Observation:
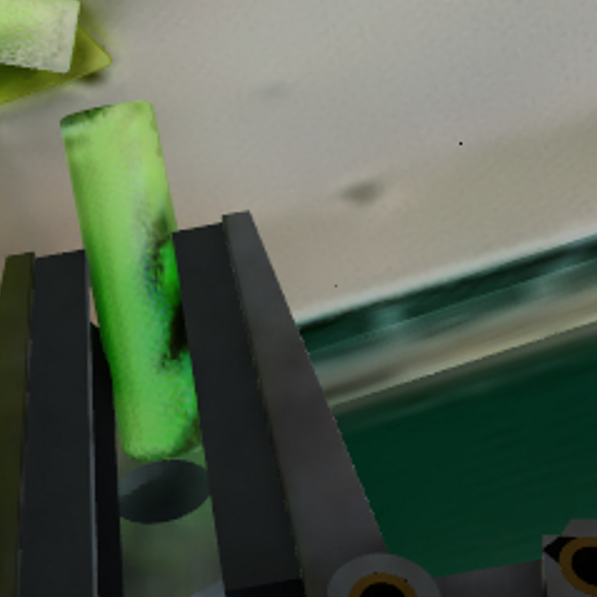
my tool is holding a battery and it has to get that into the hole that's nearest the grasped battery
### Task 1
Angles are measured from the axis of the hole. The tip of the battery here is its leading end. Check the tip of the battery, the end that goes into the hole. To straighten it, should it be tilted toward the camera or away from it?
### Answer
Away from it
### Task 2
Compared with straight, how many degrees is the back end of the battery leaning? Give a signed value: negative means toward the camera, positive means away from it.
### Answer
+19°
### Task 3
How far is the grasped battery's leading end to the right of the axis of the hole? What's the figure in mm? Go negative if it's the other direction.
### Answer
+2.8
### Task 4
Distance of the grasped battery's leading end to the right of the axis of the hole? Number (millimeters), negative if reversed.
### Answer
+2.8
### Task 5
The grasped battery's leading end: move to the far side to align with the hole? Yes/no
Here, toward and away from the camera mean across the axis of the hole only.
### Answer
no
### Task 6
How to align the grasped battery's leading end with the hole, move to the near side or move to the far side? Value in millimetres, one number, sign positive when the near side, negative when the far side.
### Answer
+4.2
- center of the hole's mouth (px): x=161, y=490
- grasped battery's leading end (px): x=171, y=447
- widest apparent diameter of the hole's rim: 104 px
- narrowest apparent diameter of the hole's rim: 61 px
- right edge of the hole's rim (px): x=212, y=479
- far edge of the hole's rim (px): x=155, y=461
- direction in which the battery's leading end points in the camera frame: [0.19, 0.98, -0.07]
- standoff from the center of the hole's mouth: 4.0 mm
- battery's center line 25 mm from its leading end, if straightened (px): x=140, y=296
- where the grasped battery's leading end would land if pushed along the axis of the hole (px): x=176, y=470
